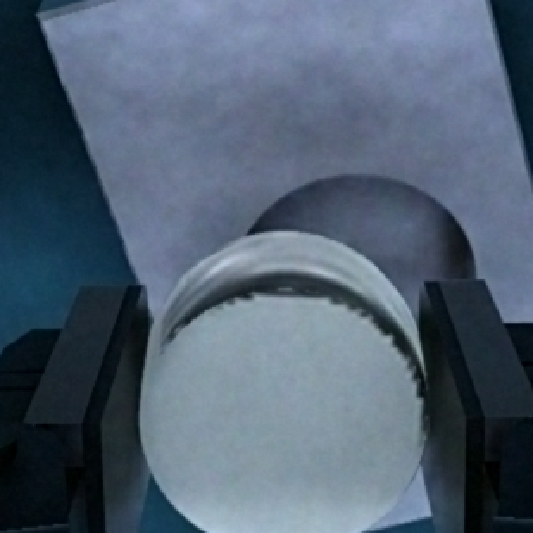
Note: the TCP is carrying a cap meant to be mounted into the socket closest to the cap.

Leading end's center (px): (283, 354)
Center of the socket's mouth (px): (355, 284)
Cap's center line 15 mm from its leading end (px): (284, 409)
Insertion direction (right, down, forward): [-0.01, -0.39, 0.92]
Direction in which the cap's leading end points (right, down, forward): [-0.02, -0.23, 0.97]
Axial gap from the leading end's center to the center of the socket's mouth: 30 mm
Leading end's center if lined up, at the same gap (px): (366, 409)

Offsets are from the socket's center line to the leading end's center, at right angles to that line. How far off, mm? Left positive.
9 mm

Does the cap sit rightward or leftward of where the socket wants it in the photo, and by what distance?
Leftward, 9 mm

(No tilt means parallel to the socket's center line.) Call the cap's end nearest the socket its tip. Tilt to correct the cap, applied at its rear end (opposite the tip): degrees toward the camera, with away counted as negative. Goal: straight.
-10°

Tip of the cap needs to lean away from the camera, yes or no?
No

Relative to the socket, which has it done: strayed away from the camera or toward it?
toward

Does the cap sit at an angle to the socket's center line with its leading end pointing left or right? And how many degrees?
Left, 1°
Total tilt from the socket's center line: 10°
